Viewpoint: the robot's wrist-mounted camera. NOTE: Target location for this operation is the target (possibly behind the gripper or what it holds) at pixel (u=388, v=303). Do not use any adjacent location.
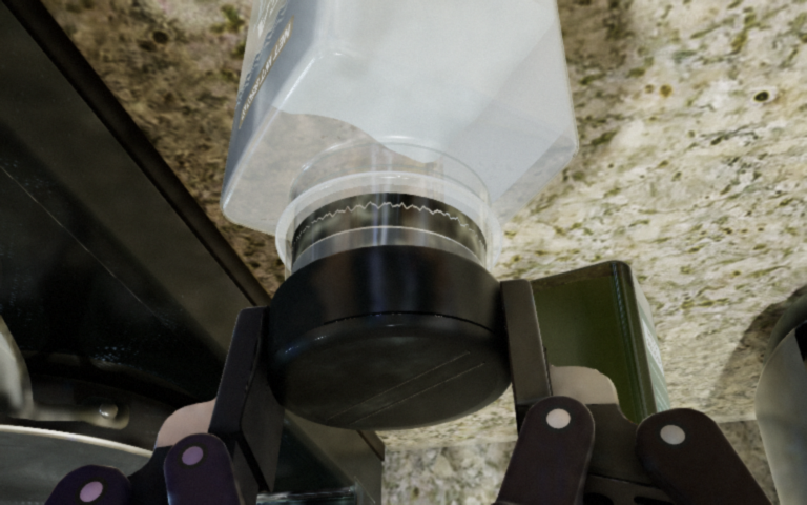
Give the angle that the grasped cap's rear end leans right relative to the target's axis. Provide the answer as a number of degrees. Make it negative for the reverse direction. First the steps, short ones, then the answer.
Leading end at (388, 310)
10 mm back along its center line: (390, 348)
If it were straight, that would be at (387, 348)
The difference has a component of 2.6 px right
At about 4.4 px/mm, that's 2.6 / 4.4 = 0.6 mm
Its rear end leans asin(0.6 / 10) = 3° that way, so its leading end points left
=> +3
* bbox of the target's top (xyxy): [284, 244, 492, 350]
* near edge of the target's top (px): (389, 243)
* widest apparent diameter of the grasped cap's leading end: 235 px
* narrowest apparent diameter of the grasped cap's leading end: 118 px
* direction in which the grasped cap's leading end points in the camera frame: [-0.06, -0.83, 0.56]
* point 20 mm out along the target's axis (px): (386, 381)
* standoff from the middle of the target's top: 1.8 mm
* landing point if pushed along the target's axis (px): (388, 303)
